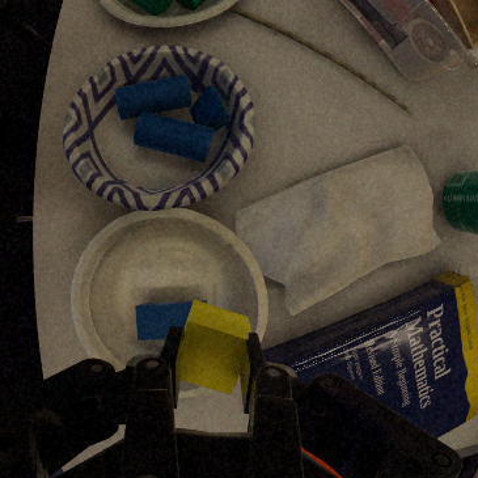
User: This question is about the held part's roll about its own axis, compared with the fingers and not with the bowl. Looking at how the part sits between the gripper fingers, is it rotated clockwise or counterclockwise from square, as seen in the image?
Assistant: Clockwise
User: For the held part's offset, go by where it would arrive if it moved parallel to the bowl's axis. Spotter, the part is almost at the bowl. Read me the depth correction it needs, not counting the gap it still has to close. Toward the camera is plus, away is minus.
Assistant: -20.3 mm
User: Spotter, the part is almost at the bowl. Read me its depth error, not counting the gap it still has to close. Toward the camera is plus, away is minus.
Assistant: +20.3 mm
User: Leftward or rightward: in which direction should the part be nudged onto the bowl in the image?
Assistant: Leftward
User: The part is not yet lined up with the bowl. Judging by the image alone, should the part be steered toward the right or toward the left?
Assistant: Toward the left
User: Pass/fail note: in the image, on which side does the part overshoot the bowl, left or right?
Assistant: Right
